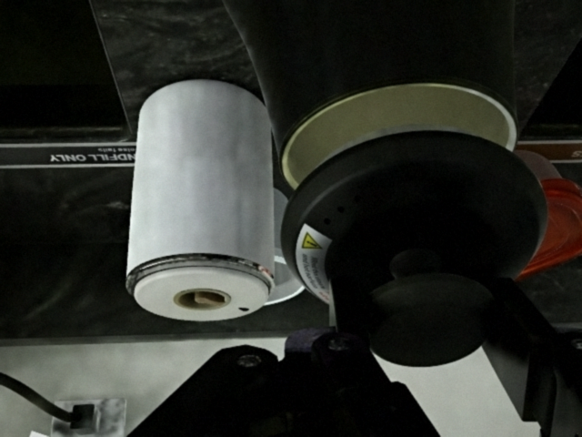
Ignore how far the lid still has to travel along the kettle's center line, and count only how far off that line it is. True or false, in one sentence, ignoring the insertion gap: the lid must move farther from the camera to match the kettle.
True, it must move farther from the camera.

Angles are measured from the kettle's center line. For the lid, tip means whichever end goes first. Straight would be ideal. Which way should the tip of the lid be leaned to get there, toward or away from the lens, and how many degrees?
Toward the lens, 16°
